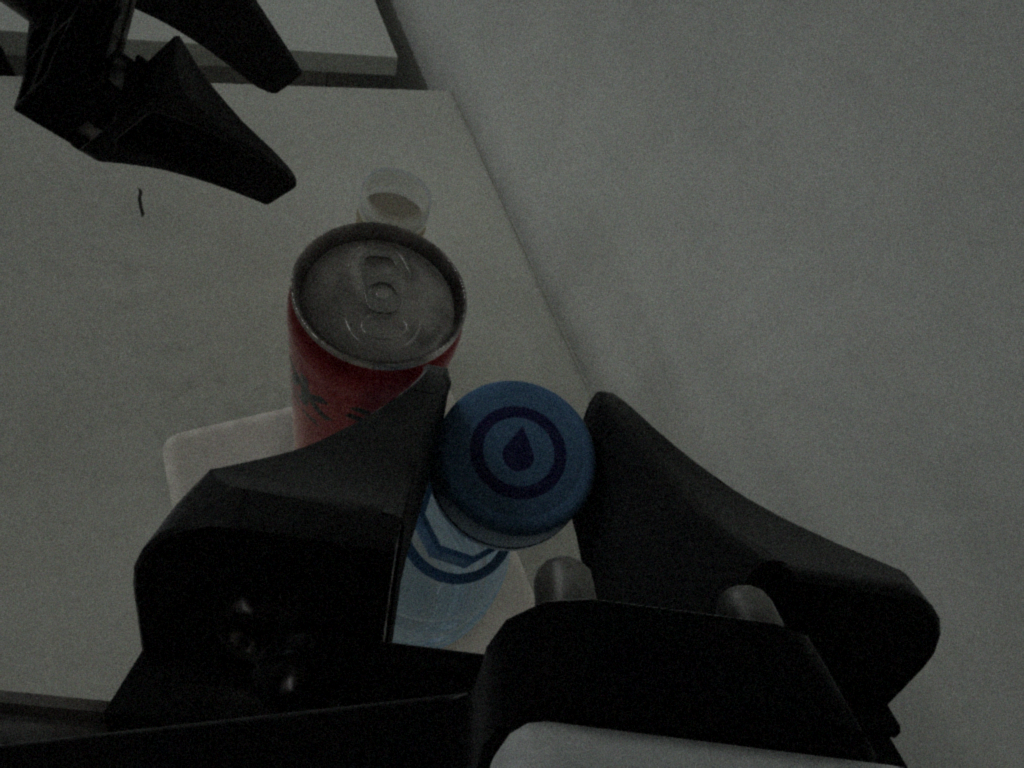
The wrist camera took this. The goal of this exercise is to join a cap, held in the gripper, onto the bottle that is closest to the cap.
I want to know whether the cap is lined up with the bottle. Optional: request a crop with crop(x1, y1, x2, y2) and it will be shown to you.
crop(350, 340, 590, 580)
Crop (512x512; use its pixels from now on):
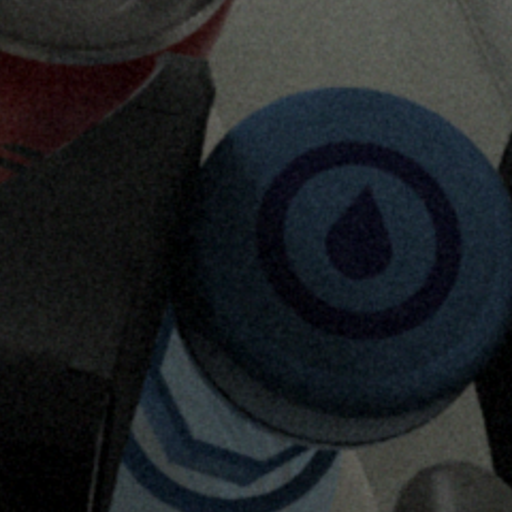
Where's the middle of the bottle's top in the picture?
(252, 363)
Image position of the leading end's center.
(333, 284)
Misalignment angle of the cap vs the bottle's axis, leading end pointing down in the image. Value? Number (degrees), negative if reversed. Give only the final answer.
0
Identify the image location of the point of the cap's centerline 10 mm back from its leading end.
(353, 249)
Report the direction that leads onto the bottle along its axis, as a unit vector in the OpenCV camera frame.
[-0.32, 0.43, 0.85]
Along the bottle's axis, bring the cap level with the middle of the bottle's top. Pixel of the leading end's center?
(251, 360)
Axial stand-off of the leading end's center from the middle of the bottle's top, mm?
31.7 mm
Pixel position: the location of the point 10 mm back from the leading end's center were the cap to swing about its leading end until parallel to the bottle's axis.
(368, 251)
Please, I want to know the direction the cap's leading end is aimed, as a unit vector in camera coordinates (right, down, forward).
[-0.18, 0.45, 0.87]
